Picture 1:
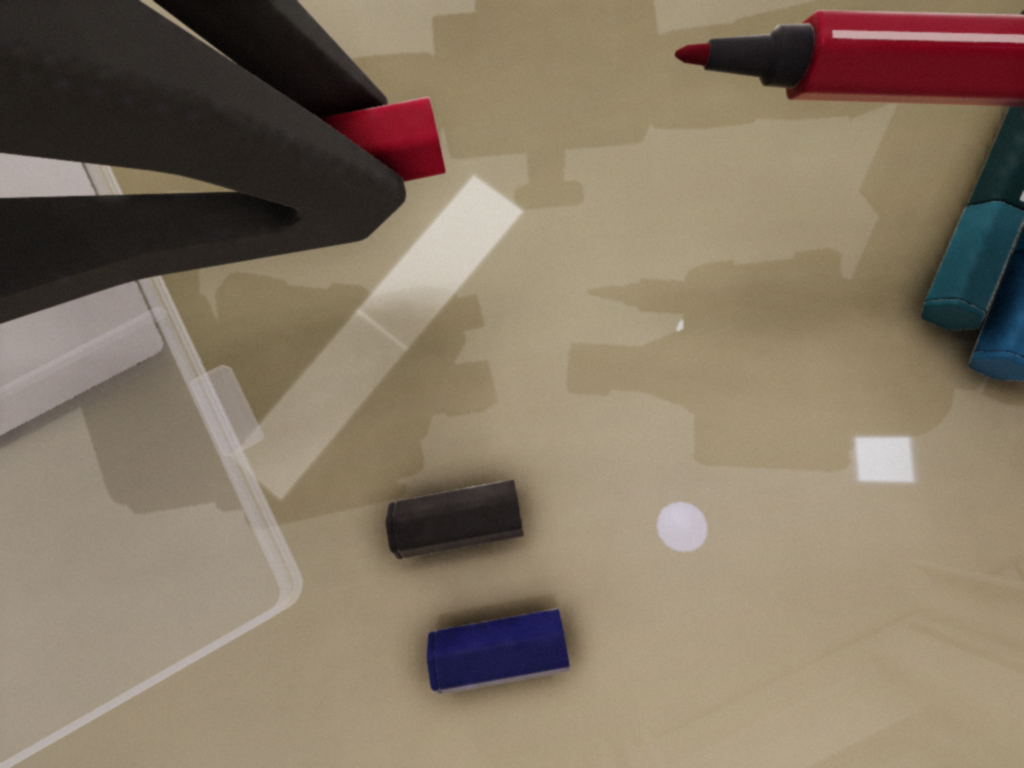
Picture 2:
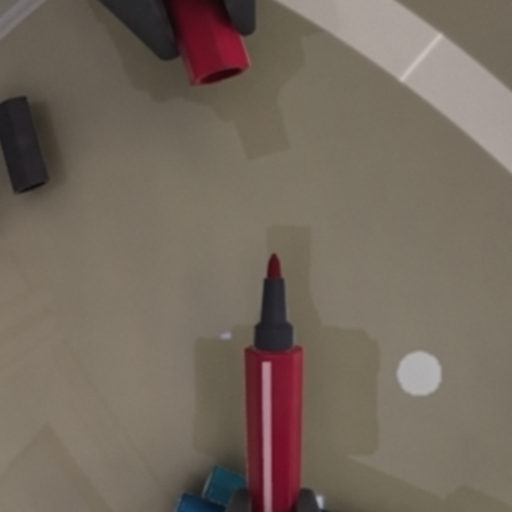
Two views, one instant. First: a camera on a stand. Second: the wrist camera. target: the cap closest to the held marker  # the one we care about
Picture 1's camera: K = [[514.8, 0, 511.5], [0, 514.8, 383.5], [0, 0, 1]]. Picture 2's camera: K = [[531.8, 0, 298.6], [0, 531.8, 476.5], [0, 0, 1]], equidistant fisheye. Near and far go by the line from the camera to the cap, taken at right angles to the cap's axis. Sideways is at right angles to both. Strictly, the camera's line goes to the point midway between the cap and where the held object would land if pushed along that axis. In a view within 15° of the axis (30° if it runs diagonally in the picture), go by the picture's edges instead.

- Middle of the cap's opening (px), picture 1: [437, 135]
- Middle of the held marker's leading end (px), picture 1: [674, 53]
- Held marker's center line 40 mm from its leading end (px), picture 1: [966, 61]
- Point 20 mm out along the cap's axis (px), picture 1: [565, 109]
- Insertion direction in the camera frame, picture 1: [-0.97, 0.22, -0.05]
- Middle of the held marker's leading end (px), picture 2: [274, 252]
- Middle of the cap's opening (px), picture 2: [220, 75]
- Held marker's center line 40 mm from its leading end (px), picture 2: [274, 456]
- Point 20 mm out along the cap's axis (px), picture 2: [251, 172]
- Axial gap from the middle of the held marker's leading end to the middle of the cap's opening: 35.3 mm
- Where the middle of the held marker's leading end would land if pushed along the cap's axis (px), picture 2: [216, 67]
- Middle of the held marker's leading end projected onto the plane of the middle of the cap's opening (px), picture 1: [430, 101]
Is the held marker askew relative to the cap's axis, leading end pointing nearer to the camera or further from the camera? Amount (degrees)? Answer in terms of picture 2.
Further, 2°
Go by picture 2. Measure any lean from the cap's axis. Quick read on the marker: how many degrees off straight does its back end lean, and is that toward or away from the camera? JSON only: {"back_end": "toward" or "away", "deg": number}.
{"back_end": "toward", "deg": 2}
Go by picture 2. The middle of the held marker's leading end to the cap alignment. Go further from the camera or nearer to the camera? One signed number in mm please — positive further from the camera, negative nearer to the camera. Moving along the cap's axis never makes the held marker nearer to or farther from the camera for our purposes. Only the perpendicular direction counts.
7.0
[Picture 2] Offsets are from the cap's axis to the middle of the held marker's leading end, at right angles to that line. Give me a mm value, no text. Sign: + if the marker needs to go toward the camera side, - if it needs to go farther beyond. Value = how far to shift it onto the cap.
-7.0
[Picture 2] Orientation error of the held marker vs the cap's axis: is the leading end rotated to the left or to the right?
Right
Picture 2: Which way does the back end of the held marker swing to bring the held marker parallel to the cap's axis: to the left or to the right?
Right
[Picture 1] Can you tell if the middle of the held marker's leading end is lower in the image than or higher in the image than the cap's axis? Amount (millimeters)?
Higher, 4.4 mm
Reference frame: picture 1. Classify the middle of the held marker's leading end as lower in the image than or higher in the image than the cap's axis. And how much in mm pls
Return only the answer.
Higher, 4.4 mm
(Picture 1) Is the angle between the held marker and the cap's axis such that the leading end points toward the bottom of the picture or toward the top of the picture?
Up
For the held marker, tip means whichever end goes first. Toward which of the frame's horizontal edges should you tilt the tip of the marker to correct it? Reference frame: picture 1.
Toward the bottom edge
